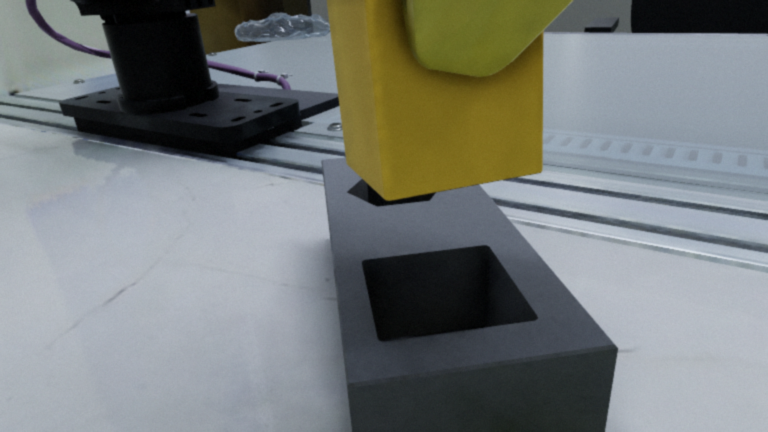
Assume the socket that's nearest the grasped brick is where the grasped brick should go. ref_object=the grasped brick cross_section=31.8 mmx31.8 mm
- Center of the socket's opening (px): [440, 286]
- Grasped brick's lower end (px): [435, 167]
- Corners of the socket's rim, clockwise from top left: [361, 260], [488, 244], [540, 319], [378, 342]
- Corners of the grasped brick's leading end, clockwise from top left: [345, 164], [471, 143], [545, 172], [386, 202]
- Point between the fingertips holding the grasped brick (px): [427, 89]
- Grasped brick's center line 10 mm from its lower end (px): [432, 120]
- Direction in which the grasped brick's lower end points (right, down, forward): [0.09, 0.94, 0.34]
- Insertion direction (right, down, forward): [0.06, 0.90, 0.42]
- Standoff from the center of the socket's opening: 2.9 cm
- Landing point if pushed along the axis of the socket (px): [438, 286]

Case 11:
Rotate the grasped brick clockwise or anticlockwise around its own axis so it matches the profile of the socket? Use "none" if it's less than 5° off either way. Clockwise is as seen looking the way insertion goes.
Clockwise

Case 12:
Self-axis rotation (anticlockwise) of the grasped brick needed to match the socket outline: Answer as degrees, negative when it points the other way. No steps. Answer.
-9

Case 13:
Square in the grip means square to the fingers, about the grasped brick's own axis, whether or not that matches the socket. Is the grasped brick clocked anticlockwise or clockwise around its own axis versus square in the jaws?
Anticlockwise

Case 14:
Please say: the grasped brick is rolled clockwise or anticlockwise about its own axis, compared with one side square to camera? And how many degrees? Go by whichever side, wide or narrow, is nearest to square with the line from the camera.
21° anticlockwise

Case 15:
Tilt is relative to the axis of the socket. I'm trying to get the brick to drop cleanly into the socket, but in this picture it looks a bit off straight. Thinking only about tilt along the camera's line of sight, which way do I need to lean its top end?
Toward the camera

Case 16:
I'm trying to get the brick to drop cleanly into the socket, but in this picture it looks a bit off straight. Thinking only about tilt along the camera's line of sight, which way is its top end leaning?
Away from the camera
